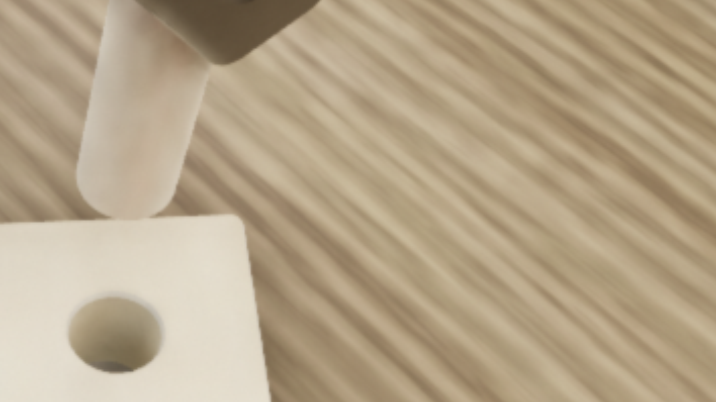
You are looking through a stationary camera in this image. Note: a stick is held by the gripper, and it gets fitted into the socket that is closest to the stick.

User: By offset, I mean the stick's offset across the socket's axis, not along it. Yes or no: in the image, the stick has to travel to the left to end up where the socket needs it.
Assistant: No
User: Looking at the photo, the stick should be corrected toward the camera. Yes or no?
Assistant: Yes
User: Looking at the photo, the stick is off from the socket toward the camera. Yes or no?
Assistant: No
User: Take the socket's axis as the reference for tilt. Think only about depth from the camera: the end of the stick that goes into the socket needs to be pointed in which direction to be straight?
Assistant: Toward the camera
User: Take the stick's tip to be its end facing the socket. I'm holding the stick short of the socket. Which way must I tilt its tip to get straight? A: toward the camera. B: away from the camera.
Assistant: A
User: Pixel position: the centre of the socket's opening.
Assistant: (115, 329)
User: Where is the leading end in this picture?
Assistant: (125, 181)
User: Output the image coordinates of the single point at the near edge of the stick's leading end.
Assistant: (119, 221)
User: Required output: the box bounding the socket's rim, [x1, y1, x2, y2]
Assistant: [67, 290, 163, 369]
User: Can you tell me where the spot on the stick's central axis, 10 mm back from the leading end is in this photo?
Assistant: (142, 109)
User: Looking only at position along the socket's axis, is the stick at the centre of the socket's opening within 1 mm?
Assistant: No
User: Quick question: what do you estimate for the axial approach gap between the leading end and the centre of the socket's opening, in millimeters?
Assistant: 18.4
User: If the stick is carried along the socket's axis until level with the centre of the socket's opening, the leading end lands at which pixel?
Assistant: (108, 299)
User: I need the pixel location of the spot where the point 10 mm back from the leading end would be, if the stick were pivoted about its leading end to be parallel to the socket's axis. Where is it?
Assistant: (135, 105)
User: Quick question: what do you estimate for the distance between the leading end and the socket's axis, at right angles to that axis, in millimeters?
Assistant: 3.7
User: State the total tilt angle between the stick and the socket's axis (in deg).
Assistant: 4
